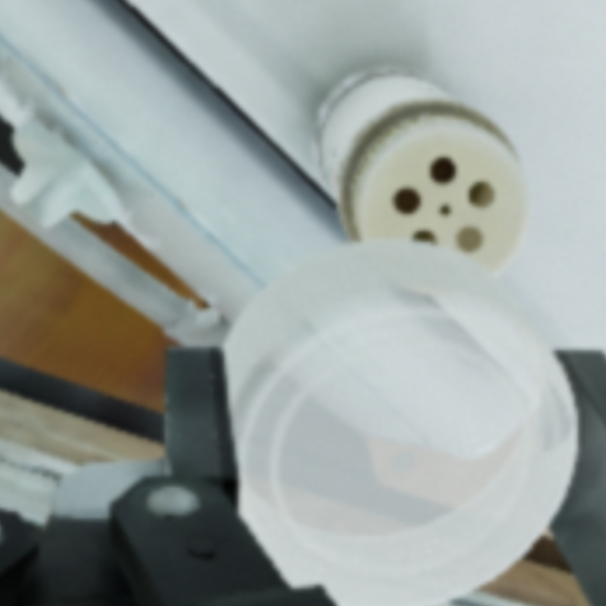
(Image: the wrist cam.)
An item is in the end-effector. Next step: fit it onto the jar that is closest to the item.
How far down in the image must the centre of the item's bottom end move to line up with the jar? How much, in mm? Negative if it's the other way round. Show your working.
Leading end at (378, 398), jar at (445, 210)
Gap along the axis ≈ 122.9 mm
Pushed straight on, it lands at (309, 205)
Its miss has a component of 3.9 px up in the image
Scale that way ≈ 4.46 px/mm
Offset = 3.9 / 4.46 = 0.9 mm
Answer: 0.9

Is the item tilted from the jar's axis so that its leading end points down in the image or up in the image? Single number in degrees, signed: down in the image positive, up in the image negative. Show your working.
Leading end at (378, 398)
10 mm back along its center line: (392, 433)
If it were straight, that would be at (388, 426)
The difference has a component of 7.4 px down in the image
At about 7.58 px/mm, that's 7.4 / 7.58 = 1.0 mm
Its rear end leans asin(1.0 / 10) = 6° that way, so its leading end points up in the image
Answer: -6

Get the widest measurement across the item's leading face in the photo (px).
336

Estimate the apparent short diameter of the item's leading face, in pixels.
296

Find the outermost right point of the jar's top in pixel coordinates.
(532, 211)

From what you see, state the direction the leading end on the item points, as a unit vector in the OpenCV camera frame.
[-0.01, -0.31, 0.95]

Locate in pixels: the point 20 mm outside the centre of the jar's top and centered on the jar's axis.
(462, 230)

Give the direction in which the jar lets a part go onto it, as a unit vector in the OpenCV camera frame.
[0.04, -0.21, 0.98]

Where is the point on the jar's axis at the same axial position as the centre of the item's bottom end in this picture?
(602, 402)
